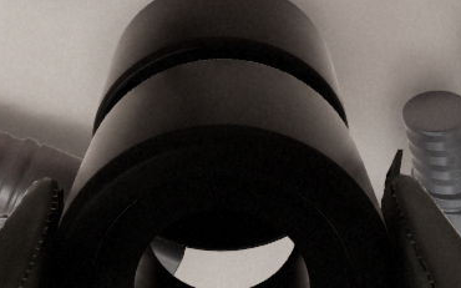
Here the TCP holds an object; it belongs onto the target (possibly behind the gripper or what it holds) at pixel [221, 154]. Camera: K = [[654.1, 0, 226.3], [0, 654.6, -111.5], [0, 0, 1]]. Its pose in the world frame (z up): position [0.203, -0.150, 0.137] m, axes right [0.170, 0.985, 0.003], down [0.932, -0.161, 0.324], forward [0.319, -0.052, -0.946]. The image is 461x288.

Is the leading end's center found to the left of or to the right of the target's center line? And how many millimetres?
Right, 0.3 mm

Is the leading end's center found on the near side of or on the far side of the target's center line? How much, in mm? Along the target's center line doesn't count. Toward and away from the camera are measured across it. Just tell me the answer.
Near side, 0.1 mm

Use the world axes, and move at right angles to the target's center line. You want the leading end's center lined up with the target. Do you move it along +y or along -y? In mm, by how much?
-y, 0.3 mm

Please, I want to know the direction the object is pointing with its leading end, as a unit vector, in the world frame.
[0.19, -0.03, -0.98]

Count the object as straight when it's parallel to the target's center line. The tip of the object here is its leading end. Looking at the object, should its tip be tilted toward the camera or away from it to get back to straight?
toward

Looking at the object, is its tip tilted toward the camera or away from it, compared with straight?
away

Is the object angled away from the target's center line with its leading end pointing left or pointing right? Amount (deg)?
0°

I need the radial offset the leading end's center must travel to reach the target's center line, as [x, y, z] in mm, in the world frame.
[0.0, -0.3, 0.0]
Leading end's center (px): (222, 189)
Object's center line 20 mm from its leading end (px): (222, 280)
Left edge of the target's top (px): (90, 154)
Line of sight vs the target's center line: 41°
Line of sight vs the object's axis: 32°
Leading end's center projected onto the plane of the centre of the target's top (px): (223, 154)
